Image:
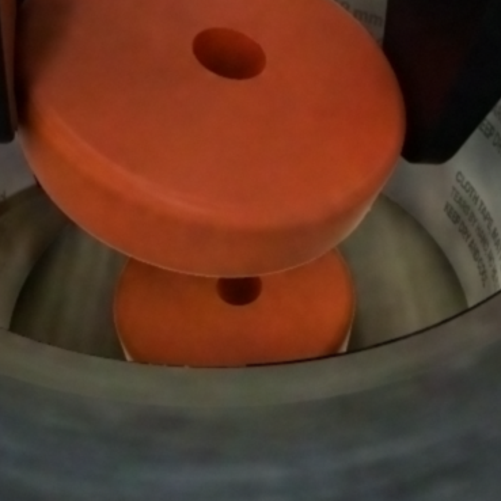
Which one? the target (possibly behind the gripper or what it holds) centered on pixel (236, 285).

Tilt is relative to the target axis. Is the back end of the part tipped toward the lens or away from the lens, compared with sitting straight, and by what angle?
Toward the lens, 8°

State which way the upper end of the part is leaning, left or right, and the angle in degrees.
Right, 13 degrees

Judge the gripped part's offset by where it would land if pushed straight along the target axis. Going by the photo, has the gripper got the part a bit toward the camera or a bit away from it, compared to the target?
A bit toward the camera, 3.8 mm.

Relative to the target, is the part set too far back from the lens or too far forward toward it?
Too far forward toward the lens, 3.8 mm.

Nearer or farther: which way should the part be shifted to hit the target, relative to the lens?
Farther

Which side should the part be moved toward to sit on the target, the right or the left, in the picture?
right
